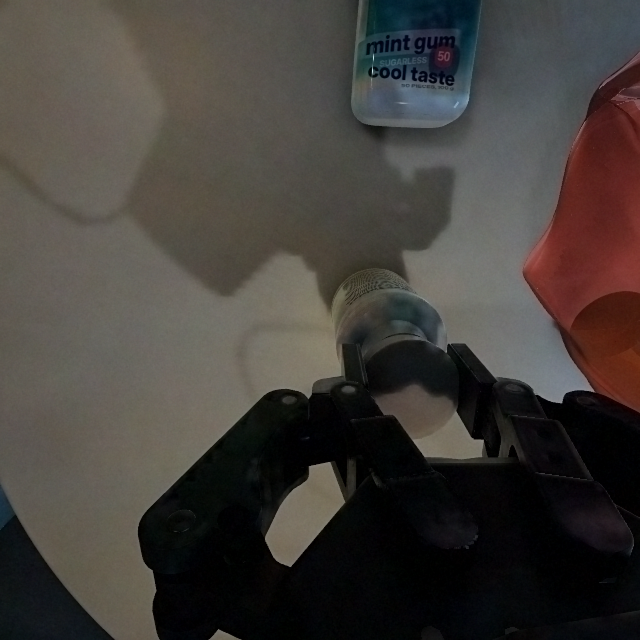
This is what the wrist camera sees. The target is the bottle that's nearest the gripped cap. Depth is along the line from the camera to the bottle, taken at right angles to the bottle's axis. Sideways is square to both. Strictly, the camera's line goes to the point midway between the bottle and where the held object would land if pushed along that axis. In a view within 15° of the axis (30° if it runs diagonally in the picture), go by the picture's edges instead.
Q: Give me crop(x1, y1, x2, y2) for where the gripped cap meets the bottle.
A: crop(310, 270, 480, 440)
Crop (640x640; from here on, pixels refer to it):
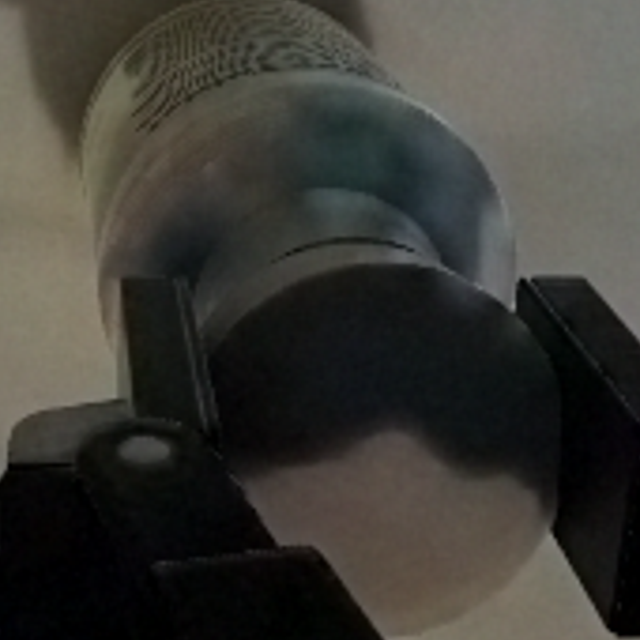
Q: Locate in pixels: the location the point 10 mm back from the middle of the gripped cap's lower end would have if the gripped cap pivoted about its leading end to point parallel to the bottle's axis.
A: (373, 465)
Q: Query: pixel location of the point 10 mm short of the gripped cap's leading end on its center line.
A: (371, 446)
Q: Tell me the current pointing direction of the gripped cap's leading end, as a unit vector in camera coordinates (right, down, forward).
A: [0.01, -0.11, 0.99]
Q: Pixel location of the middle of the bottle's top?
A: (344, 358)
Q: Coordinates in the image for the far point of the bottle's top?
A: (396, 462)
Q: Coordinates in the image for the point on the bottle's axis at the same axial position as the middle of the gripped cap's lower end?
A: (374, 416)
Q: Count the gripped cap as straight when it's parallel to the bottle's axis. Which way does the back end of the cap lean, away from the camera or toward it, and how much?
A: Toward the camera, 11 degrees.
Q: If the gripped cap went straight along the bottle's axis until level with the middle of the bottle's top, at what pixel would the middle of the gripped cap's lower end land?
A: (324, 362)
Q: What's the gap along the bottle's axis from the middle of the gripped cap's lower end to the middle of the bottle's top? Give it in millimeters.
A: 15.3 mm
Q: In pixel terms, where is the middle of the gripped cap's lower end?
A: (352, 421)
